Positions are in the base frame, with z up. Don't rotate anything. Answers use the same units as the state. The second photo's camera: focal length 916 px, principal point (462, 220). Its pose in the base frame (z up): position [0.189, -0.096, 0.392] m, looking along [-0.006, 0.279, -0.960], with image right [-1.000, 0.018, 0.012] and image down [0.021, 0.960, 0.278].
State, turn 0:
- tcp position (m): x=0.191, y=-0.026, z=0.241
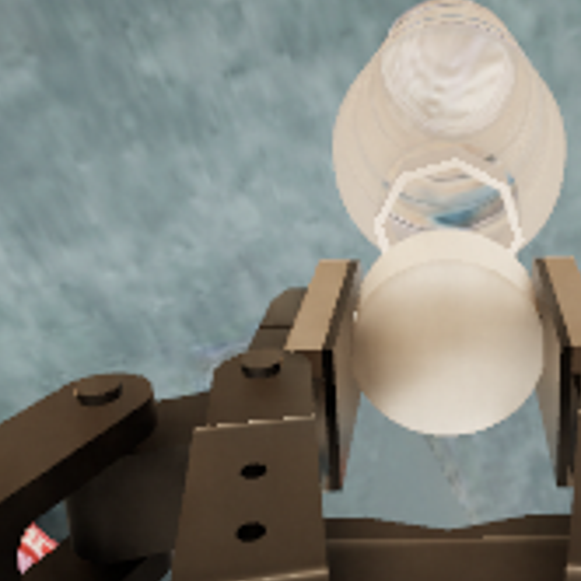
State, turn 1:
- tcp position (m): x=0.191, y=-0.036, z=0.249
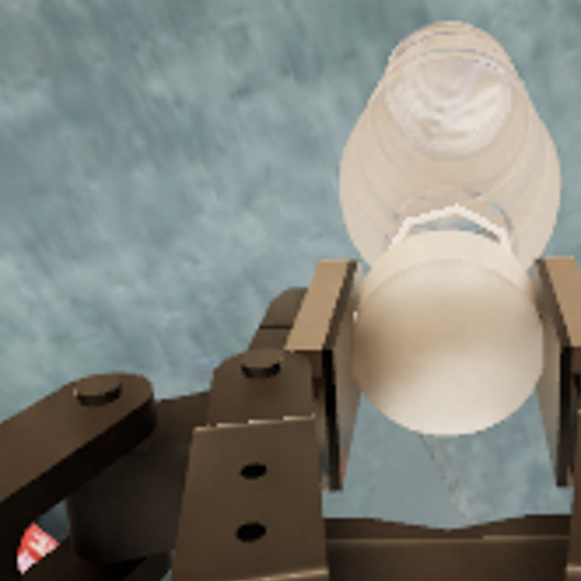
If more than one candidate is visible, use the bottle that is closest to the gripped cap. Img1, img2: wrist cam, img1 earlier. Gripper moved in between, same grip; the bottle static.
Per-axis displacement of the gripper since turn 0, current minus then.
x=0.000, y=-0.010, z=0.008
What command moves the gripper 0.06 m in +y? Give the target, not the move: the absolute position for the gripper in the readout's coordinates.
x=0.191, y=0.024, z=0.249
